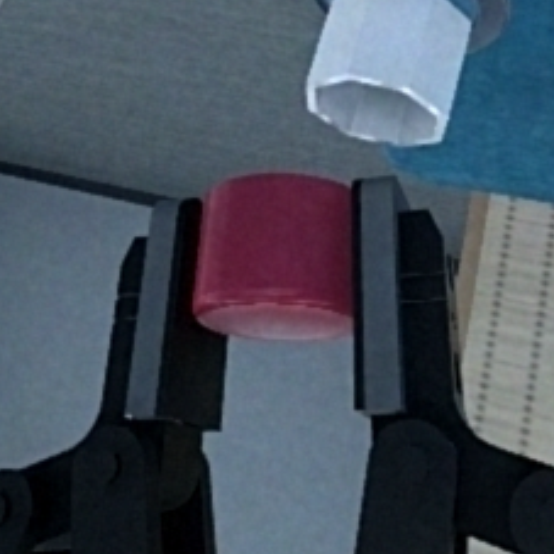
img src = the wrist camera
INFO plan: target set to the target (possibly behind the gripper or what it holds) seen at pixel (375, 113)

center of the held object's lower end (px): x=287, y=208
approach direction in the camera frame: [0.28, -0.91, 0.31]
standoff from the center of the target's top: 14.3 mm
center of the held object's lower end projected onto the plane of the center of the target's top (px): x=309, y=136
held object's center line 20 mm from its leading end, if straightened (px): x=253, y=317
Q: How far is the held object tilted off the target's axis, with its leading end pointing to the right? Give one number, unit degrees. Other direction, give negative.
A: -13
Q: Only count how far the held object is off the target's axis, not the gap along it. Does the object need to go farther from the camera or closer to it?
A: Closer to the camera, by 17.9 mm.
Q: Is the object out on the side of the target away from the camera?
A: Yes
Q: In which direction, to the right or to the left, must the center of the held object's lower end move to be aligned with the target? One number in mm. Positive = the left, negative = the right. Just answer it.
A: -9.6
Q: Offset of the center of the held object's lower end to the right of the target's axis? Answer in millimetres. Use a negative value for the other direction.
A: -9.6
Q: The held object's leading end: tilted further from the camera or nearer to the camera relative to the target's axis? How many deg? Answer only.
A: further, 7 deg
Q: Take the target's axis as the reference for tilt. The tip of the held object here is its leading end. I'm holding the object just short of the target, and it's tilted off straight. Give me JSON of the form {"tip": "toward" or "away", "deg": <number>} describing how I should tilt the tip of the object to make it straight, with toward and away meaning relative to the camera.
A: {"tip": "toward", "deg": 7}
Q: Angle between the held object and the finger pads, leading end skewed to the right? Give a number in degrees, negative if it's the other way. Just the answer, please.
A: 1
